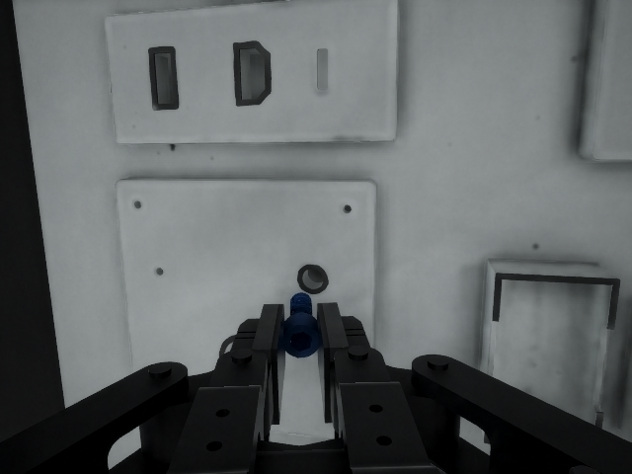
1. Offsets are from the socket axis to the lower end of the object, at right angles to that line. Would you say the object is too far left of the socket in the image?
Yes
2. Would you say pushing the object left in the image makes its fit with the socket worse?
Yes
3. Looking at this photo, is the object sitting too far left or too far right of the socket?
It's sitting too far left.
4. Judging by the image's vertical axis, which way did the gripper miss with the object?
Down
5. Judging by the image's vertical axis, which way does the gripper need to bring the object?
Up
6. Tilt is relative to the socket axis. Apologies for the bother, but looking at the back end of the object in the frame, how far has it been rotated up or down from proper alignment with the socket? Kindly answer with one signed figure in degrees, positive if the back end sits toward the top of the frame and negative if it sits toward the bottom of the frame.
-8°
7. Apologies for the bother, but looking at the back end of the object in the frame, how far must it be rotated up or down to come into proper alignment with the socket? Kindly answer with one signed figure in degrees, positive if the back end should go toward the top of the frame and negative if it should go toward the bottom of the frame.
+8°
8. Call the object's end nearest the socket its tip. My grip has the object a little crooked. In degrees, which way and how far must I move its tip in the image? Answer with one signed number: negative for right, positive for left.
-14°
